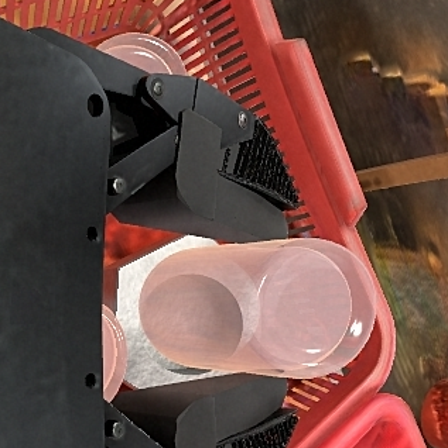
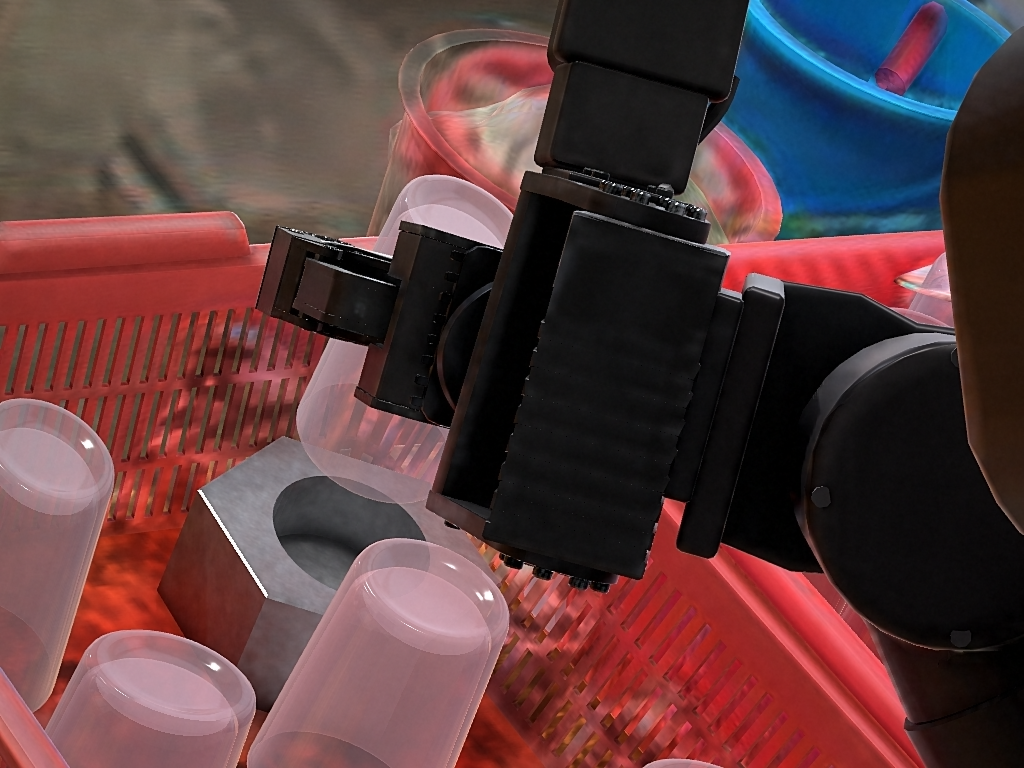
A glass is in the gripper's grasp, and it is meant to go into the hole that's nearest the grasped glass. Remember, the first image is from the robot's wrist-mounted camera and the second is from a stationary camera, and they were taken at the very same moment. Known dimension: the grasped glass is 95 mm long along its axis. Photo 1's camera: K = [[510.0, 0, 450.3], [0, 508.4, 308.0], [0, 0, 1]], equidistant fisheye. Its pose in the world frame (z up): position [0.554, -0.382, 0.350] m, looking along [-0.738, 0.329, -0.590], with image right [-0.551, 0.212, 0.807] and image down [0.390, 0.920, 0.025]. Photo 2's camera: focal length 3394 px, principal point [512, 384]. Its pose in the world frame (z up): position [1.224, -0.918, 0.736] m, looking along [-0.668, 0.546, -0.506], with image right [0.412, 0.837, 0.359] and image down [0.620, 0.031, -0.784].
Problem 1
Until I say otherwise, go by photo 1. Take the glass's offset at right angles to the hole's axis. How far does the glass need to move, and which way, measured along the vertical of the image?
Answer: 9.3 mm toward the bottom
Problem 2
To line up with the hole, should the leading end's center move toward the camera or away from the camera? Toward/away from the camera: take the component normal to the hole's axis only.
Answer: away
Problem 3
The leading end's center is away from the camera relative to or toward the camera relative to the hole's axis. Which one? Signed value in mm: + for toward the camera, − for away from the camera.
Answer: +20.1
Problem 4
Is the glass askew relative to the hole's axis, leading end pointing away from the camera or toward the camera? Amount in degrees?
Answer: 2° away
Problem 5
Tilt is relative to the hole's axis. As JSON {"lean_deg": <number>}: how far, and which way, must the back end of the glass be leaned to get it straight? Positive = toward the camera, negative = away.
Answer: {"lean_deg": -2}
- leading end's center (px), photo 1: [203, 307]
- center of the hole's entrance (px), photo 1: [193, 324]
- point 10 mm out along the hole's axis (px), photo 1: [200, 325]
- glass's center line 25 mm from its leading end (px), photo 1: [226, 308]
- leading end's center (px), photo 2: [373, 442]
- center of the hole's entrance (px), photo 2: [351, 536]
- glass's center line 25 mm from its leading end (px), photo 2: [398, 385]
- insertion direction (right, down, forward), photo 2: [-0.36, 0.78, 0.51]
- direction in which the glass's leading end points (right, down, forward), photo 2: [-0.35, 0.77, 0.54]
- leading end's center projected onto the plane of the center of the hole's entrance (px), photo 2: [322, 561]
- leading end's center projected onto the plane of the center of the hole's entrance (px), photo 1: [163, 305]
